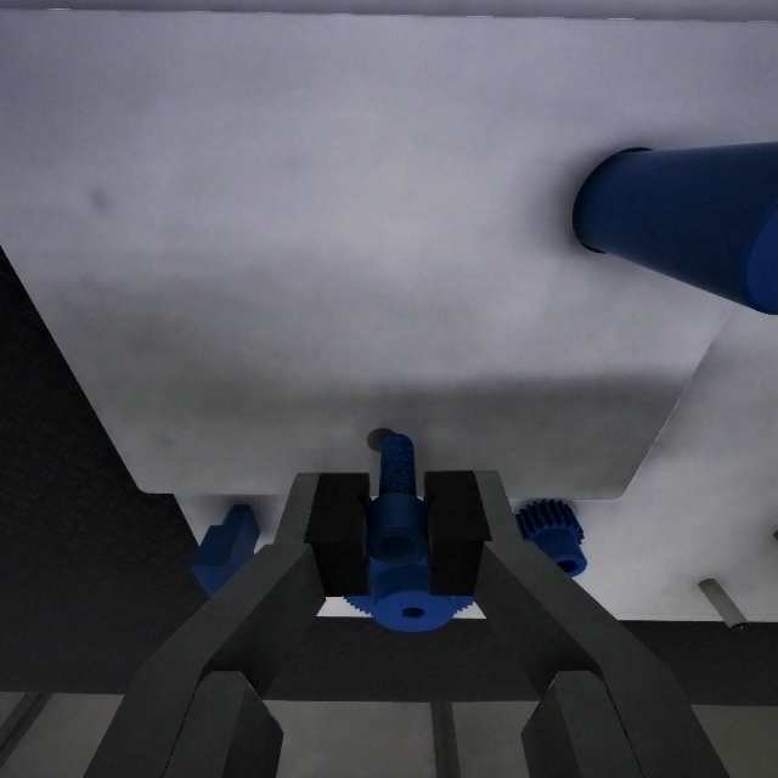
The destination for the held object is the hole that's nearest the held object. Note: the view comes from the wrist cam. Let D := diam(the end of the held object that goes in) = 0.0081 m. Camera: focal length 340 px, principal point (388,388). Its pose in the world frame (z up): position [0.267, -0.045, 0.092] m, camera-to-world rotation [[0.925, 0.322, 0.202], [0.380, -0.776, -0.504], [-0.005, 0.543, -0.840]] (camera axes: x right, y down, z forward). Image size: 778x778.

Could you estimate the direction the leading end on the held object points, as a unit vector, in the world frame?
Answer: [0.01, 0.01, -1.00]

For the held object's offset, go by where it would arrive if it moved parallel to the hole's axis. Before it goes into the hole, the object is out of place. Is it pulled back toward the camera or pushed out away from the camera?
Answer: Pulled back

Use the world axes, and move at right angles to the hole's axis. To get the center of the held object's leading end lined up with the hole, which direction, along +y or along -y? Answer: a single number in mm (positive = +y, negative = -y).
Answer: -5.2

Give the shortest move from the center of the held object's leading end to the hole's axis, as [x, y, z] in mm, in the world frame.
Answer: [-2.1, -5.2, 0.0]

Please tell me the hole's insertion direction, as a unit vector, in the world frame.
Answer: [0.00, 0.00, -1.00]

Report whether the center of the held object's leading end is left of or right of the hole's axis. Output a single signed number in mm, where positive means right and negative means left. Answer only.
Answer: 3.9

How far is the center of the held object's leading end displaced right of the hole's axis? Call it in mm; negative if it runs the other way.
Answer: 3.9

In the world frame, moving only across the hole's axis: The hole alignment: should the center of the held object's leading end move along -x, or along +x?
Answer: -x

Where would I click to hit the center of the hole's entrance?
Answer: (382,441)

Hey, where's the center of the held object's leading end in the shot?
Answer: (397,445)

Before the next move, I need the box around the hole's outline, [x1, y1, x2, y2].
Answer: [366, 428, 398, 452]

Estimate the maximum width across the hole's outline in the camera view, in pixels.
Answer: 32 px

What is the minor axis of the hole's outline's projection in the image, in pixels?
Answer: 24 px

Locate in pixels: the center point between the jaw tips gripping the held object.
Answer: (397,486)

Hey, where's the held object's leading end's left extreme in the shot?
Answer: (381,445)

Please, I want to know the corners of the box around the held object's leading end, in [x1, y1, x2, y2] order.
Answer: [381, 433, 413, 457]

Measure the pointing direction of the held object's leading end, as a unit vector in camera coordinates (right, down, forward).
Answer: [0.02, -0.55, 0.83]

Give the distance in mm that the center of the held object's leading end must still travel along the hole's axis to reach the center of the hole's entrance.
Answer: 6.2 mm

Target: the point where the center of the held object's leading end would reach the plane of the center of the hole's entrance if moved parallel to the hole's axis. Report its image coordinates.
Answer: (397,430)
